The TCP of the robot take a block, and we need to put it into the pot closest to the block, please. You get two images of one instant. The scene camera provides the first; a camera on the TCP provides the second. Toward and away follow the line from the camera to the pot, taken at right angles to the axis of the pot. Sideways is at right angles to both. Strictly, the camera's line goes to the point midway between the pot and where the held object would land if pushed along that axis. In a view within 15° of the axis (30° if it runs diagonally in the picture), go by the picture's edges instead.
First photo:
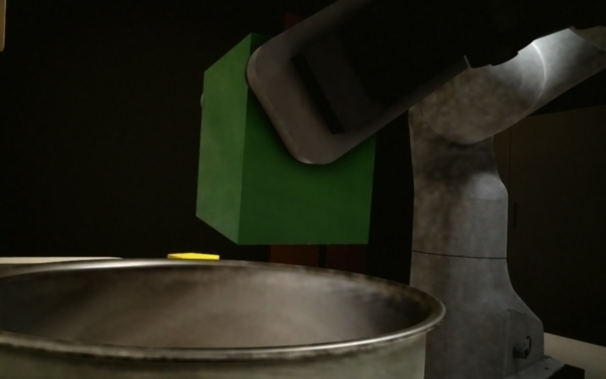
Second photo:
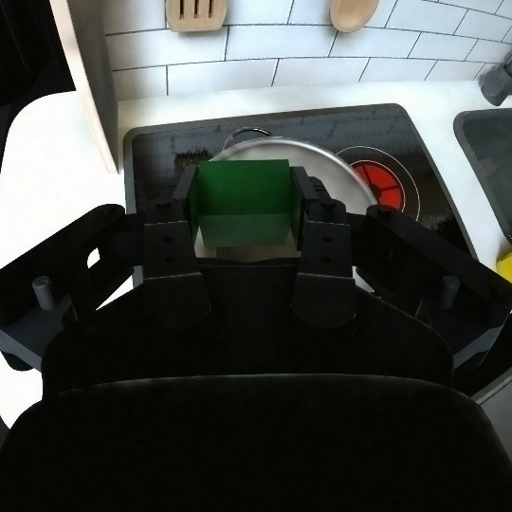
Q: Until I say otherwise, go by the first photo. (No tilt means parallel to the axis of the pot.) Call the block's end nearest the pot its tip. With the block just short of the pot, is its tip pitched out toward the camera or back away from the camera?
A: Back away from the camera

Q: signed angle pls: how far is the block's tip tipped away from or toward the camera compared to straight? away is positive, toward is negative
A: +6°

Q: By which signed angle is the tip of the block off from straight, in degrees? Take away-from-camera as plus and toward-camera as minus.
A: +6°

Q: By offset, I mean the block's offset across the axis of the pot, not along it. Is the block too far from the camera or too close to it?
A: Too close to the camera, by 25.5 mm.

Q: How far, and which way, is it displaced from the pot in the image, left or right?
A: 13.4 mm right
